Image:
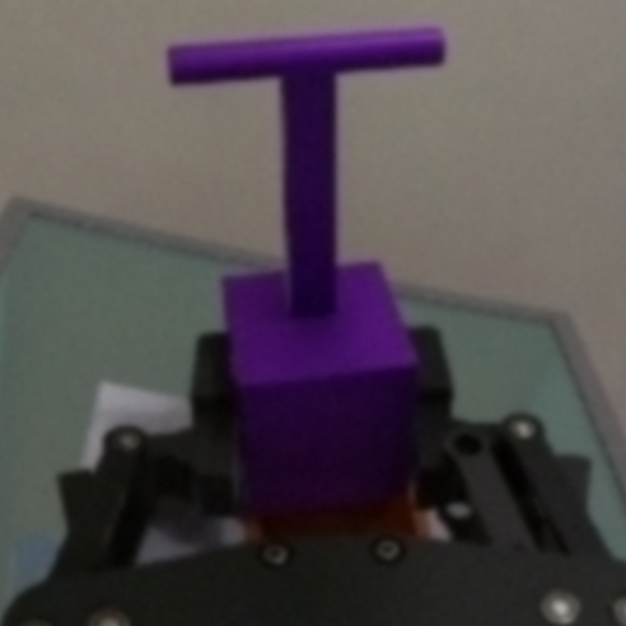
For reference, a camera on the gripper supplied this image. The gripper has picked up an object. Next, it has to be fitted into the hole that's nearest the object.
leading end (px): (316, 450)
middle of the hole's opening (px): (338, 504)
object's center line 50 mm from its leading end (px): (312, 242)
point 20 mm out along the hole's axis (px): (366, 429)
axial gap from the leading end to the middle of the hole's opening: 0.0068 m
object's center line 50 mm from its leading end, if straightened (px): (388, 234)
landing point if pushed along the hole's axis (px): (308, 474)
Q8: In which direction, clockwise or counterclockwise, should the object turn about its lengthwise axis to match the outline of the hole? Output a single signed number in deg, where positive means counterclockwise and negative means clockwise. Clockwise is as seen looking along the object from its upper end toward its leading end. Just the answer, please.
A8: -8
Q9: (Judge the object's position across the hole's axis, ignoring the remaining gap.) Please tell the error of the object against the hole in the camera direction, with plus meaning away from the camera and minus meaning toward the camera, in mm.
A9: +5.5 mm
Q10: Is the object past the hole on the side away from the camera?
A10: Yes
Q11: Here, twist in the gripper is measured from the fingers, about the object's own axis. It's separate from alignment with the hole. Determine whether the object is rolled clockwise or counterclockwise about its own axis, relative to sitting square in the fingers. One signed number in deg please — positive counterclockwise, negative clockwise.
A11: 7
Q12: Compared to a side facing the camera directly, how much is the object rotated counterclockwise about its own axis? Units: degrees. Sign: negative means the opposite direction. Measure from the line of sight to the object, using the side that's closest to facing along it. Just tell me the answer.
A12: 9
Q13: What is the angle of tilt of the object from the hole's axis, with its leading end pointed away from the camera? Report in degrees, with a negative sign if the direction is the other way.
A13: 9
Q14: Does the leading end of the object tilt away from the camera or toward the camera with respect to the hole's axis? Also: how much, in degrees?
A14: away, 9°
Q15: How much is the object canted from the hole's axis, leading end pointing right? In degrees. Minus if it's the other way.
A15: 13
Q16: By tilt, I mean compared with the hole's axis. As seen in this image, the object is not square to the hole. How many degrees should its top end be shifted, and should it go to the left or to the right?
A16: 13 degrees, to the right
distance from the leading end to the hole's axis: 0.0094 m
